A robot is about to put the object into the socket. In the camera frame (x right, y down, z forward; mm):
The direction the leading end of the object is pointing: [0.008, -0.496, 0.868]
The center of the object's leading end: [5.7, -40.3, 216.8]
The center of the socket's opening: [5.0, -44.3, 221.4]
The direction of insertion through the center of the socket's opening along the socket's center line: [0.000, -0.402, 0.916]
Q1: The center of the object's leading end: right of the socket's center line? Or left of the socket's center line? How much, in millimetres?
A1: right, 0.7 mm
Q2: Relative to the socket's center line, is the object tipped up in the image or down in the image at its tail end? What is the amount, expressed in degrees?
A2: down, 6°
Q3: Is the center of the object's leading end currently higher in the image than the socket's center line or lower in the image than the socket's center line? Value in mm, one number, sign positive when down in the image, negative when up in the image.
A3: 1.8
